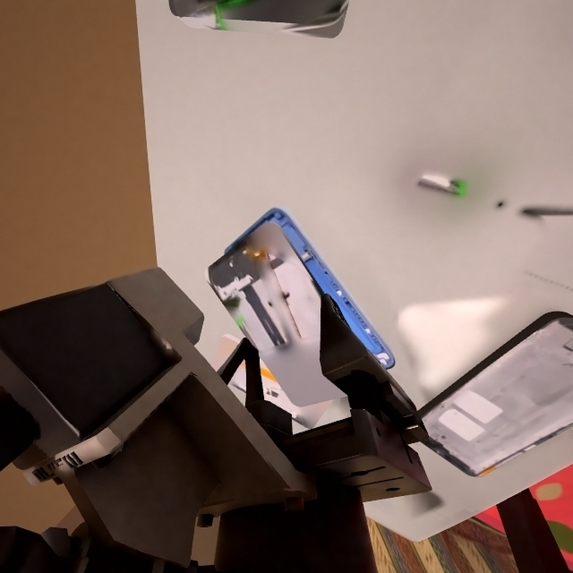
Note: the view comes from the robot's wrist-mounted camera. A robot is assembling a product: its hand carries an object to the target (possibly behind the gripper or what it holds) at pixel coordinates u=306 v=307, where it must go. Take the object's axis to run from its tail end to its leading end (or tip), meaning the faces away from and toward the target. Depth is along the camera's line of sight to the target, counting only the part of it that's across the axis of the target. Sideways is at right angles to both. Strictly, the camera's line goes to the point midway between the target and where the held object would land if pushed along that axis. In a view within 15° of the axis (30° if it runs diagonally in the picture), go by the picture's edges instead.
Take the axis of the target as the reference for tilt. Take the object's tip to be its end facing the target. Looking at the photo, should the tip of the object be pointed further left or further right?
It should be pointed further right.
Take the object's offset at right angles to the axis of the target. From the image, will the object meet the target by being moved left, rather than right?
No
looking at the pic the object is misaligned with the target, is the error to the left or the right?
to the left
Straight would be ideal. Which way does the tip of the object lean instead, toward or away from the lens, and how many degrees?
Away from the lens, 10°
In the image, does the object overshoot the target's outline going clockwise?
Yes.
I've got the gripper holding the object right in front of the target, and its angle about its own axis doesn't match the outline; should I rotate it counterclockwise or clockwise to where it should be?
Rotate it 4° counterclockwise.
